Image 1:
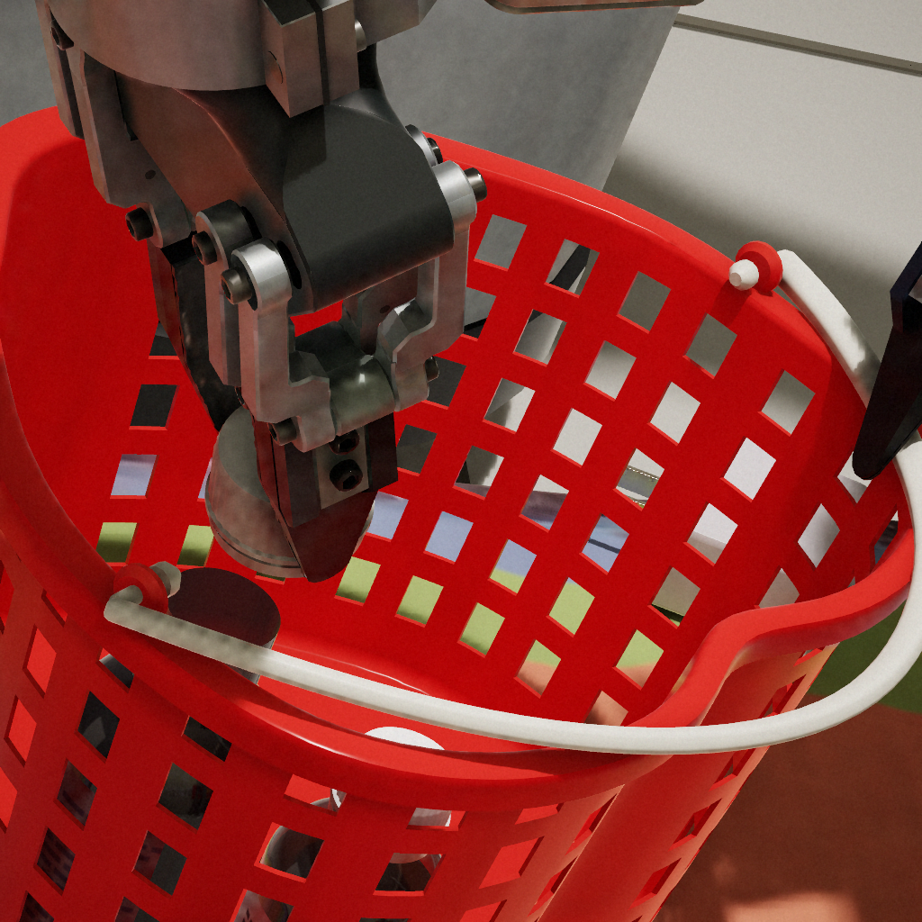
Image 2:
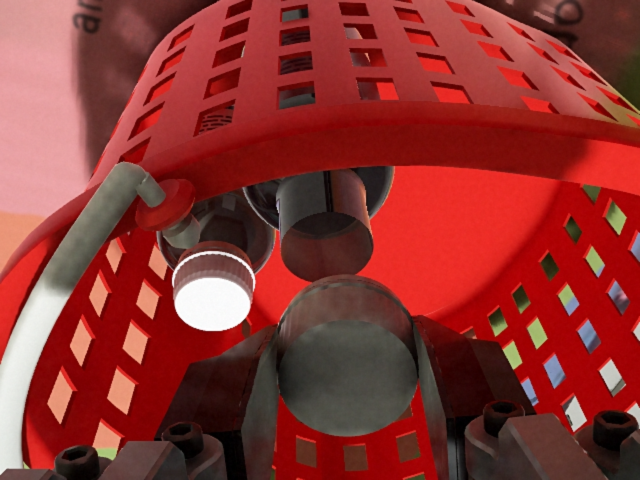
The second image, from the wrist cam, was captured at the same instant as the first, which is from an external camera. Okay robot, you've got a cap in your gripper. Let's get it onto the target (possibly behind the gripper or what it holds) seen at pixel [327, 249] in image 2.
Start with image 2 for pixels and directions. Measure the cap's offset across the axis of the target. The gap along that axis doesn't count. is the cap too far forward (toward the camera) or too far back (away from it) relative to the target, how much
too far back, 8.4 mm

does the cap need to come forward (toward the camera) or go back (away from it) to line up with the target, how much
forward, 8.4 mm

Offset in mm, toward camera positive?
-8.4 mm

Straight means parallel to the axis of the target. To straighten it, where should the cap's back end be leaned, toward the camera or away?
It should be leaned away from the camera.

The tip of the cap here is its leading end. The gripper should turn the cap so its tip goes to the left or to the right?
So the tip goes to the left.

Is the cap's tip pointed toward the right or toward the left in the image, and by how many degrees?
Toward the right, 3°

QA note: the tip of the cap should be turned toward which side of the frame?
Left

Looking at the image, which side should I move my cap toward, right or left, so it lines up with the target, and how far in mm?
Left, 1.7 mm

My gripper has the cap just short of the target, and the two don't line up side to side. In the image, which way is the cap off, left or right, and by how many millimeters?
Right, 1.7 mm
